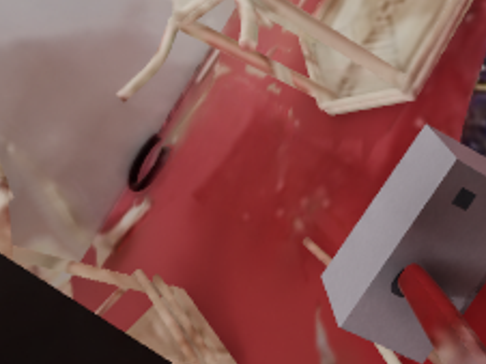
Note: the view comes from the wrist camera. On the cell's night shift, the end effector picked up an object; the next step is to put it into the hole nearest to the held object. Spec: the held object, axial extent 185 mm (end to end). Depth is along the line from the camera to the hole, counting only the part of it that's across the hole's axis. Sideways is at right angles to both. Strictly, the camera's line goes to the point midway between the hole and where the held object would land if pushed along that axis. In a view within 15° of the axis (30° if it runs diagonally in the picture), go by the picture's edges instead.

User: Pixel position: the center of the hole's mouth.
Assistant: (406, 281)

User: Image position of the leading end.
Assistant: (410, 276)

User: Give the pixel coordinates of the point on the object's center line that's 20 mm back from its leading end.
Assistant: (436, 313)

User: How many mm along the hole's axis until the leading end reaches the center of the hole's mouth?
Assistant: 4.2 mm

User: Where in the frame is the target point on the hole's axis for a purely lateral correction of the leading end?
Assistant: (410, 289)

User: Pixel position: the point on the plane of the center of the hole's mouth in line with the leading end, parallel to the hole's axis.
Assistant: (406, 269)

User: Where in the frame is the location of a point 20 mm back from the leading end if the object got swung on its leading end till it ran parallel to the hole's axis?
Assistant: (430, 312)

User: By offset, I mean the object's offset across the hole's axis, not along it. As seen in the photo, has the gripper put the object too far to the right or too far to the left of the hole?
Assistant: It has put it too far to the right.

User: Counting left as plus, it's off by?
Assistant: -2.1 mm

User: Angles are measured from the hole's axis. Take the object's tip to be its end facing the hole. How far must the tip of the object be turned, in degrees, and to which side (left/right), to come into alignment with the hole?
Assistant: 4.1 degrees, right

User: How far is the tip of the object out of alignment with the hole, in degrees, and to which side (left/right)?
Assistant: 4.1 degrees, left

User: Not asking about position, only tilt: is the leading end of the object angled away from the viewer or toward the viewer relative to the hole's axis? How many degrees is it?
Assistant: 4.6° toward

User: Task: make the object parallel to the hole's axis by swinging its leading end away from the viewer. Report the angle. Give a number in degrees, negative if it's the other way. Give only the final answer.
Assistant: 4.6

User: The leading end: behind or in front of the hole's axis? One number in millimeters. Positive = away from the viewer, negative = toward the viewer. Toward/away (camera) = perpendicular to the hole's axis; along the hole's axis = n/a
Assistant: -4.3

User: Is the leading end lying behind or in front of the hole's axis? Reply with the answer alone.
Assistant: in front
